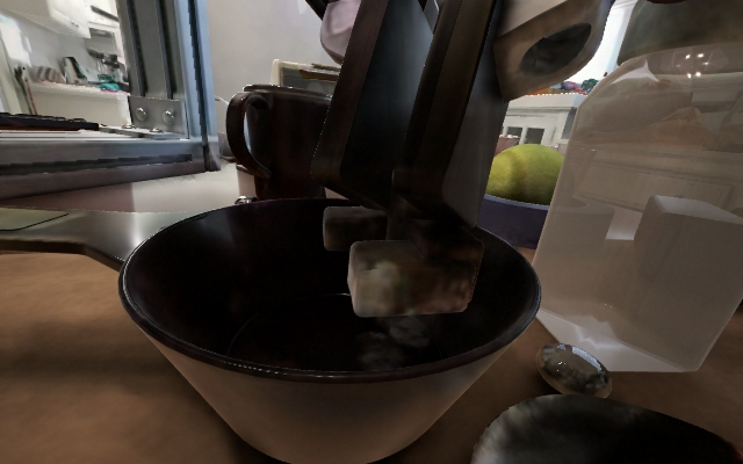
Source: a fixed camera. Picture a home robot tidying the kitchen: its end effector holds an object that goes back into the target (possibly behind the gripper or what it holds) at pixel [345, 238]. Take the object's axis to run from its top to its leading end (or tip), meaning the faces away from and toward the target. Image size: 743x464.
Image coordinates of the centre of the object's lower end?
(382, 262)
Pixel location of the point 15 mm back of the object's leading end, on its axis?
(390, 194)
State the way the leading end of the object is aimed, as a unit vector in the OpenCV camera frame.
[-0.10, 0.93, 0.34]
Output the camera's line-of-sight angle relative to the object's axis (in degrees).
64
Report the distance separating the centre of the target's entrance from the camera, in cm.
7.6 cm
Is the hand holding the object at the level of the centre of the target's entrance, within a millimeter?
Yes
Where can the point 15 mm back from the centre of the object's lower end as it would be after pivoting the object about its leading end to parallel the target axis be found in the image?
(389, 194)
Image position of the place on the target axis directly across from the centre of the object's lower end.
(345, 236)
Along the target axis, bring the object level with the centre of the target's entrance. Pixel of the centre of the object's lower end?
(381, 264)
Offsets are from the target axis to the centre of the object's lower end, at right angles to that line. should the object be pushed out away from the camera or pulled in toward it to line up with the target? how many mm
pushed out away from the camera, 13.5 mm
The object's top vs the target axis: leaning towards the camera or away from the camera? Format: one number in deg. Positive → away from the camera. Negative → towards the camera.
0
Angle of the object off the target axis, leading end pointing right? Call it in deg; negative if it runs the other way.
-1
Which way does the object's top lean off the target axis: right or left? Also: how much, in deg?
1 deg right
